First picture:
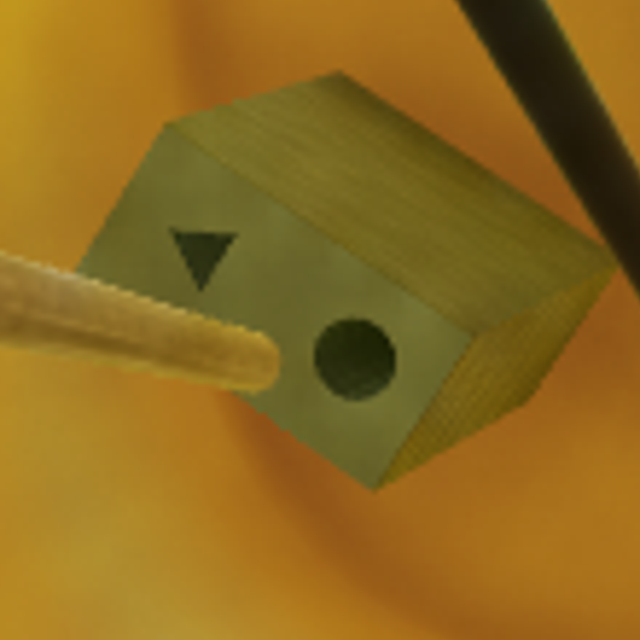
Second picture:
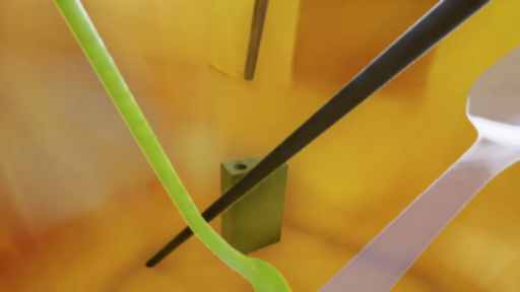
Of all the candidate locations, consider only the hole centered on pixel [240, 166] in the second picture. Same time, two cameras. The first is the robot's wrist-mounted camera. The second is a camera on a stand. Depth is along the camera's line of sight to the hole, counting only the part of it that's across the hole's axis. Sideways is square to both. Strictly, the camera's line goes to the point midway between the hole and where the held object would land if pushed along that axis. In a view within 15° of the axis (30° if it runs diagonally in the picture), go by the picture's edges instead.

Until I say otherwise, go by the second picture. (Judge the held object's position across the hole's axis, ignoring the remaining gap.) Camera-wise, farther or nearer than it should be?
Nearer

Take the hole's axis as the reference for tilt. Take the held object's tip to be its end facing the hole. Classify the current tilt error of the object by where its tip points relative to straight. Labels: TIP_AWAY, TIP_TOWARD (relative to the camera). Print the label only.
TIP_AWAY

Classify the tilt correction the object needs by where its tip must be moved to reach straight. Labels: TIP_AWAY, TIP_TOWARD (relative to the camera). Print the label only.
TIP_TOWARD

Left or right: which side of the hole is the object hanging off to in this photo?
right

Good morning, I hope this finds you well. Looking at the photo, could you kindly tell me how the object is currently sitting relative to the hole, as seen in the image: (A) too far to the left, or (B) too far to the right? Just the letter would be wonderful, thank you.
B

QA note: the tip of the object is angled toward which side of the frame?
Left

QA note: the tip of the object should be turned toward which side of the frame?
Right
